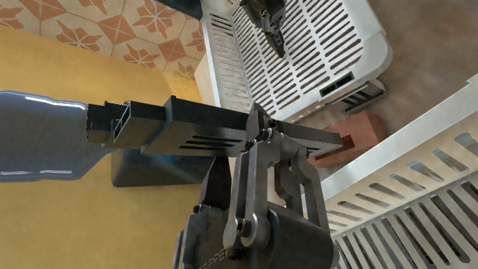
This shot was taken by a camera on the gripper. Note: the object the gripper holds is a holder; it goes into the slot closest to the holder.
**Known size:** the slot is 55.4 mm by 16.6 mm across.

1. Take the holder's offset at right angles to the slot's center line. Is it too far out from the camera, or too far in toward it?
Too far in toward the camera, 2.9 mm.
